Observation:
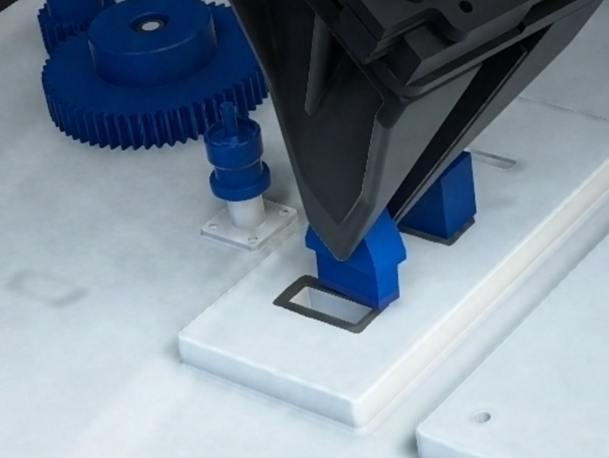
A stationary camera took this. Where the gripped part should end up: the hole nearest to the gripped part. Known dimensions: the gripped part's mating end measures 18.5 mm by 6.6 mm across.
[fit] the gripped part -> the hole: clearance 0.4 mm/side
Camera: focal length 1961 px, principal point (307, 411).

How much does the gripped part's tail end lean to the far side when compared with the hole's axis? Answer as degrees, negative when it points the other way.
3
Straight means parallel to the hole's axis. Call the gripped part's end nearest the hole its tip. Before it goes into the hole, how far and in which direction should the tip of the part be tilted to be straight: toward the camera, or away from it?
3° away from the camera
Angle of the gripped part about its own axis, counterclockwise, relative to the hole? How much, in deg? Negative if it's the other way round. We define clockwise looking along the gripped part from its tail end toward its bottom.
-7
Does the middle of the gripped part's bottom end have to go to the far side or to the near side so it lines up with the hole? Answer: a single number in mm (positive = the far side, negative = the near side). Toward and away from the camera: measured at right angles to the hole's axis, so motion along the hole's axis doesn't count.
-1.9
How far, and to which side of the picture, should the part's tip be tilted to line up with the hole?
3° to the right
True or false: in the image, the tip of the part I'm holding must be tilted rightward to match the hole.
True
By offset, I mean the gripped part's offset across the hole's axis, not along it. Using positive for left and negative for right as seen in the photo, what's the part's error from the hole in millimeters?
-6.7 mm
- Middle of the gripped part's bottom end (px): (358, 289)
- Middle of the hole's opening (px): (330, 303)
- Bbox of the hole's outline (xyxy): [285, 282, 375, 324]
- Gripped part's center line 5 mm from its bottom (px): (357, 270)
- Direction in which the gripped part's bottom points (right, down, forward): [0.09, 0.81, 0.58]
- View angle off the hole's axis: 54°
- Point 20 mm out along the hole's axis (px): (318, 227)
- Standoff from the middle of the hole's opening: 1.0 mm
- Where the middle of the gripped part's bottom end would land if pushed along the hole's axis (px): (359, 293)
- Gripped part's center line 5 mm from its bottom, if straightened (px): (356, 271)
